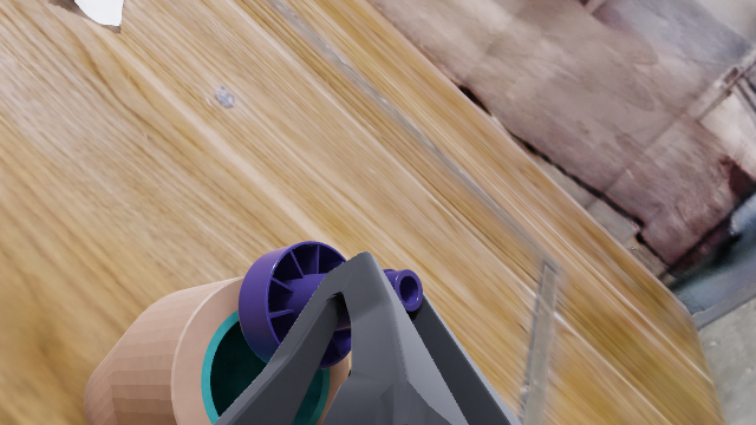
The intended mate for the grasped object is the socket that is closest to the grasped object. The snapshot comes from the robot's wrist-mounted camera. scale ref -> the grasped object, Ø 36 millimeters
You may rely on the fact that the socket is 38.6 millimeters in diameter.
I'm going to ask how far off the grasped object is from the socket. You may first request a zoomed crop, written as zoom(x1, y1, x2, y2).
zoom(110, 35, 500, 425)
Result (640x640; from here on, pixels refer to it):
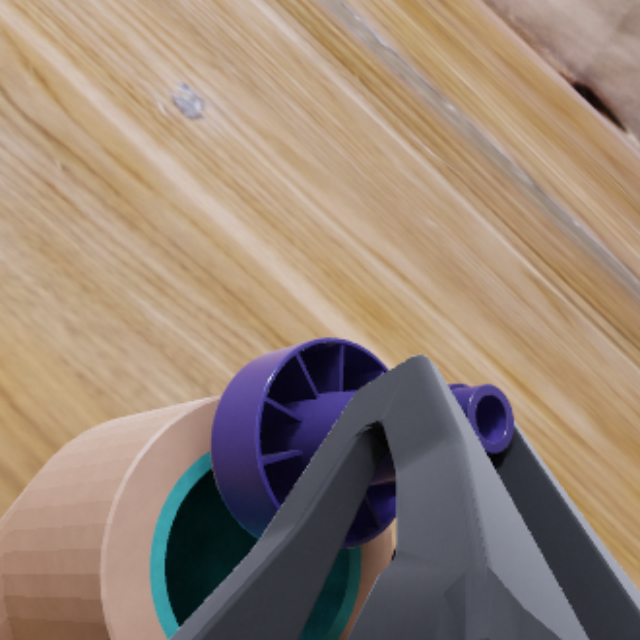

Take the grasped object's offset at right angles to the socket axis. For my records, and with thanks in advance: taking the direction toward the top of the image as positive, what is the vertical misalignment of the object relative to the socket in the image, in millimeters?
+19.2 mm

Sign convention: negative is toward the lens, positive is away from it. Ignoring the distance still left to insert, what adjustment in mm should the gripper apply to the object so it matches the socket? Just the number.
-3.3

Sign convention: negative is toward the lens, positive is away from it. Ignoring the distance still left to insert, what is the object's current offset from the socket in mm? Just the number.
3.3

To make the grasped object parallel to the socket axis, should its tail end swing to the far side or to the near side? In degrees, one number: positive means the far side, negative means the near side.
-4

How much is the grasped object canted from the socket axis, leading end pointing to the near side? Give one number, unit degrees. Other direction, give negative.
4
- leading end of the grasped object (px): [285, 449]
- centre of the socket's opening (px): [263, 560]
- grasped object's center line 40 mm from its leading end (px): [444, 425]
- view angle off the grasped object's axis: 38°
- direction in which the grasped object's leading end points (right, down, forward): [-0.72, 0.19, 0.67]
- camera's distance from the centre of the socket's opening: 20.5 cm
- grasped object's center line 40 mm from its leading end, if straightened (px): [430, 427]
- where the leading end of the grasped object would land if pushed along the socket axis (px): [272, 451]
